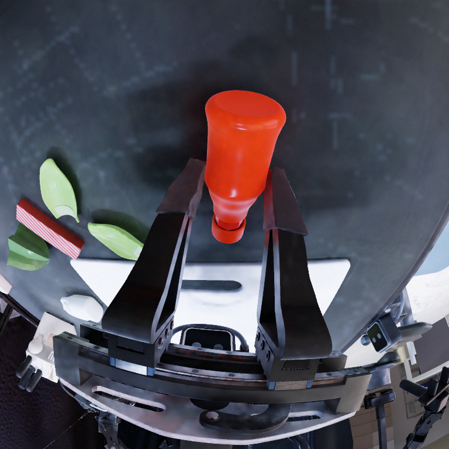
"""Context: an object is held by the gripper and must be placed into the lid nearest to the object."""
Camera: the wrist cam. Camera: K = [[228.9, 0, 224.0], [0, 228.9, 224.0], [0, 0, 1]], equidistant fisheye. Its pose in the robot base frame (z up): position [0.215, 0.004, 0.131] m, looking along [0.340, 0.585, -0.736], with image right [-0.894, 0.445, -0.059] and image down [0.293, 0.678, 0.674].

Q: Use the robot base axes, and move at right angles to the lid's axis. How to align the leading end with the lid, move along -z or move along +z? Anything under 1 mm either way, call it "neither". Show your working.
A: Move right ≈ 0.3 mm, along [-0.84, 0.54, 0.07]
Move farther from the camera ≈ 3.6 mm, along [-0.12, -0.07, -0.99]
z: 0.3 × 0.07 + 3.6 × -0.99 = -3.5 mm
Answer: -z
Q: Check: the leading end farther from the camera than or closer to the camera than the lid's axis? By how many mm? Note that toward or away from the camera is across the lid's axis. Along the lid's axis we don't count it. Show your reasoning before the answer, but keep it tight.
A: Leading end at (228, 219), lid at (229, 219)
Gap along the axis ≈ 3.8 mm
Pushed straight in, it lands at (228, 223)
Its miss has a component of 4.5 px closer to the camera
Scale that way ≈ 1.25 px/mm
Offset = 4.5 / 1.25 = 3.6 mm
Answer: Closer, 3.6 mm
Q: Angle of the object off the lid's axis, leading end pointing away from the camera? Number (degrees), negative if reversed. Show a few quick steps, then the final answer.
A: Leading end at (228, 219)
50 mm back along its center line: (240, 148)
If it were straight, that would be at (241, 143)
The difference has a component of 4.5 px closer to the camera
At about 1.13 px/mm, that's 4.5 / 1.13 = 4.0 mm
Its tail end leans asin(4.0 / 50) = 5° that way, so its leading end points farther from the camera
Answer: 5
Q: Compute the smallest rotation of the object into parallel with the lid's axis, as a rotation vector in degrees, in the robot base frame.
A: [4, -2, -1]
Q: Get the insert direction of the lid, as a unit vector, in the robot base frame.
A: [0.53, 0.84, -0.12]
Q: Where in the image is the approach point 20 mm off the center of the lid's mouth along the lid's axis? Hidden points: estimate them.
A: (233, 194)
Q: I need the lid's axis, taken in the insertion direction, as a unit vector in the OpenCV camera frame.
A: [-0.10, 0.64, 0.76]
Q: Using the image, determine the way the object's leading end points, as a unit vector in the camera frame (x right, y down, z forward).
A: [-0.08, 0.58, 0.81]
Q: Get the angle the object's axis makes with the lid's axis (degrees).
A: 5 deg
